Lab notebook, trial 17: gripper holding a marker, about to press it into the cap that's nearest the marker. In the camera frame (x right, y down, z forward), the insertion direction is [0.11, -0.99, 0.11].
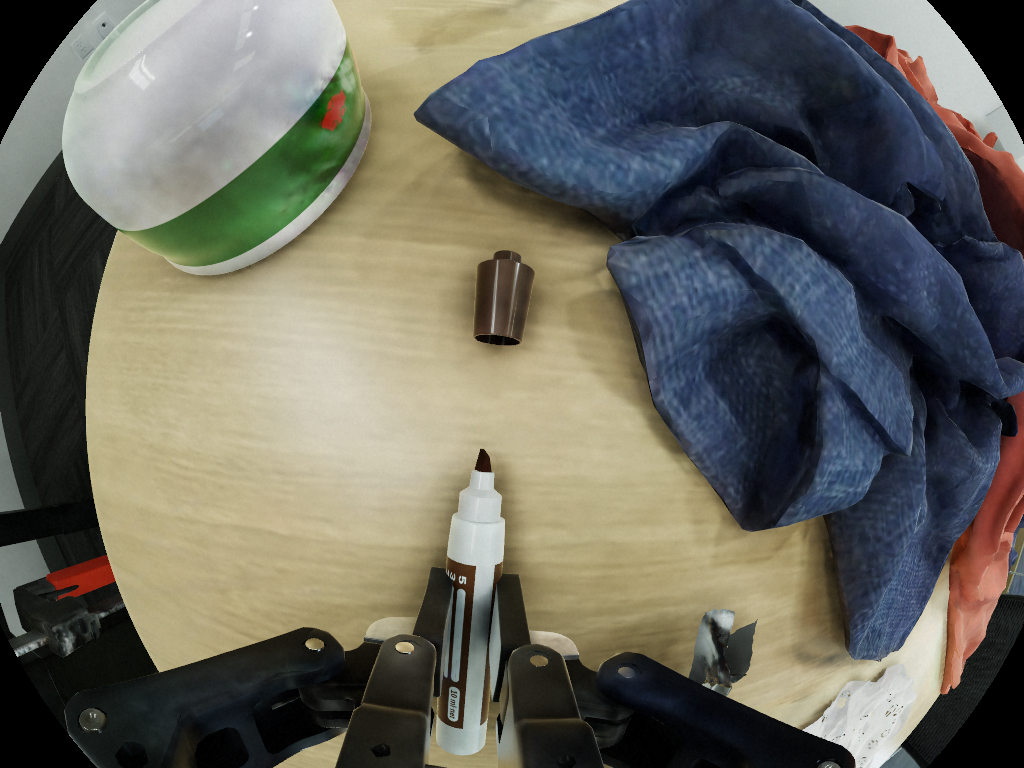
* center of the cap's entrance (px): (497, 340)
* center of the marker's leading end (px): (484, 449)
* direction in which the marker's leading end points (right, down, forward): [0.10, -0.99, 0.12]
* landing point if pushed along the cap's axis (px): (497, 338)

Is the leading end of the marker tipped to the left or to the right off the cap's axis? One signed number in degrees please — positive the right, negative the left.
0

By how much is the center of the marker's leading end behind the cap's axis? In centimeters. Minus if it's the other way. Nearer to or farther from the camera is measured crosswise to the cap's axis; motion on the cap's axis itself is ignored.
-0.20

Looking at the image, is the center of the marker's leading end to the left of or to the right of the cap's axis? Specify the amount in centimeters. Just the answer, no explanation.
left, 0.02 cm
